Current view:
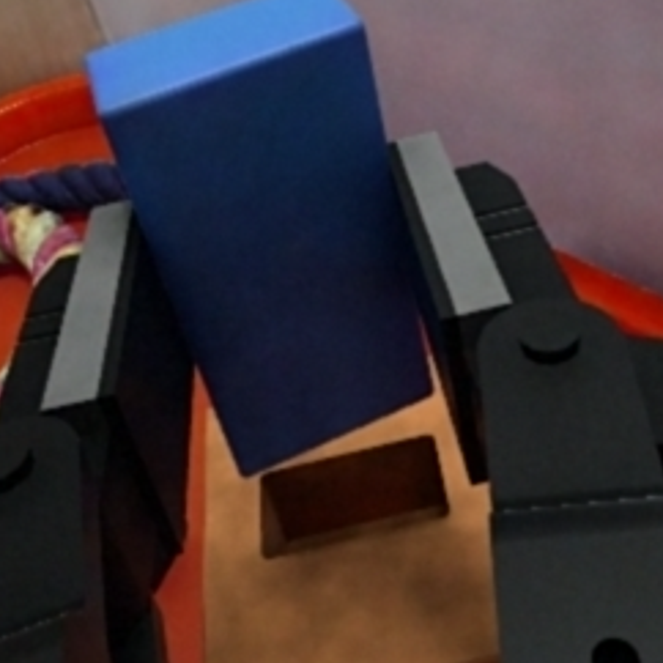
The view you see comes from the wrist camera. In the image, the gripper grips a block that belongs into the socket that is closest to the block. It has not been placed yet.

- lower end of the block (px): (326, 402)
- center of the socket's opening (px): (351, 494)
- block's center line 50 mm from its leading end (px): (237, 118)
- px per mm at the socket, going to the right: 6.0
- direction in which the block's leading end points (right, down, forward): [0.17, 0.80, 0.57]
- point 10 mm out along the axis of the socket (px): (339, 457)
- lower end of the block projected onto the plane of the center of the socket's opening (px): (363, 520)
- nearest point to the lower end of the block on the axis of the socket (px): (313, 377)
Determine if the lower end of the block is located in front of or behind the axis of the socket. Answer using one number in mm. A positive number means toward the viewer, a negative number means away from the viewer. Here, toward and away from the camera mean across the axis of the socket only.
5.6
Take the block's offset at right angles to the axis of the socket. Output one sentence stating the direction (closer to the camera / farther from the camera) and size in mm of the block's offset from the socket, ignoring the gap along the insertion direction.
The block is 5.6 mm closer to the camera.
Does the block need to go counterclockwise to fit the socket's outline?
No
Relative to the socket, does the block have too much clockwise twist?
No.
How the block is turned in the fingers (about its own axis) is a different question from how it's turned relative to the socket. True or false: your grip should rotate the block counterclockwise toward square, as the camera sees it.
False
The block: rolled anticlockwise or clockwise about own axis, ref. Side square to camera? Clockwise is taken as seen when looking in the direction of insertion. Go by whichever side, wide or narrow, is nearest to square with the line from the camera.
anticlockwise
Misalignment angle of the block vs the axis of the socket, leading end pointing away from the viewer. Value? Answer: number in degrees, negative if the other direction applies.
0
